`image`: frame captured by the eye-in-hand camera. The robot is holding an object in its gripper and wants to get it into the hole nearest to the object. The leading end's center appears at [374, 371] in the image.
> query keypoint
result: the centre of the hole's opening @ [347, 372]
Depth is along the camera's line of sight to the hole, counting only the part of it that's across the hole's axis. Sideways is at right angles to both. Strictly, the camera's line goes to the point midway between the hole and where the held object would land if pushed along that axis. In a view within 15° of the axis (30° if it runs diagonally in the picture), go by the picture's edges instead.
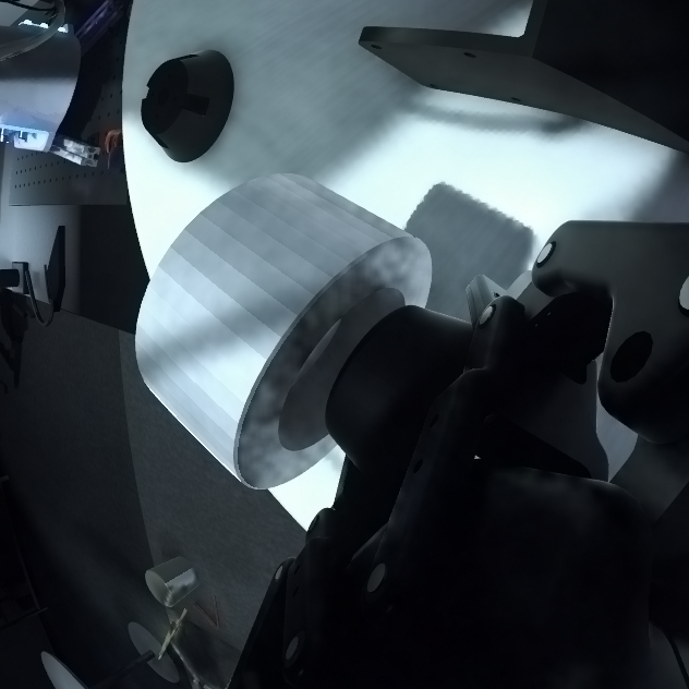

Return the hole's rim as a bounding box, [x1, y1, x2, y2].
[278, 287, 404, 450]

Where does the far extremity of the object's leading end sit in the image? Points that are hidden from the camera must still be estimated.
[393, 385]

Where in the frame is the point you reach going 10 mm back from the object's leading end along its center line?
[401, 389]

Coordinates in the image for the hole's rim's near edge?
[312, 350]

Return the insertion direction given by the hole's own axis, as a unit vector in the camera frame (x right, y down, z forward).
[-0.81, -0.49, 0.32]

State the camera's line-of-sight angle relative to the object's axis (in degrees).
70°

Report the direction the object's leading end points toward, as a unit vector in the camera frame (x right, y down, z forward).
[-0.81, -0.46, 0.36]

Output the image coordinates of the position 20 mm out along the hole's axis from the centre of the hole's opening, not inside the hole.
[401, 411]

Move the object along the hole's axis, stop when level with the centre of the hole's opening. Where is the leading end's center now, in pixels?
[362, 363]

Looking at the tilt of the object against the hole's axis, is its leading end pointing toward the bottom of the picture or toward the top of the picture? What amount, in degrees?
down, 1°

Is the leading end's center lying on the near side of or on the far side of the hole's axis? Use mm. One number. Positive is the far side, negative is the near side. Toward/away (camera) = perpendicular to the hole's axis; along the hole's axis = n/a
+6.3

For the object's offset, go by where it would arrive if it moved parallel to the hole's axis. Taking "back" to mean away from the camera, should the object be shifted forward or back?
forward

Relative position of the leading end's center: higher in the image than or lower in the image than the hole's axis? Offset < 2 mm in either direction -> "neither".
higher

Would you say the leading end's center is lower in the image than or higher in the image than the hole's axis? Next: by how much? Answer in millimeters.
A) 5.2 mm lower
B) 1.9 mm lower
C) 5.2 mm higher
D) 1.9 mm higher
C

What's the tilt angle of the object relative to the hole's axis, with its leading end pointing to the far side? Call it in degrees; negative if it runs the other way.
+3

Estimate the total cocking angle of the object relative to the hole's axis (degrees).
3°
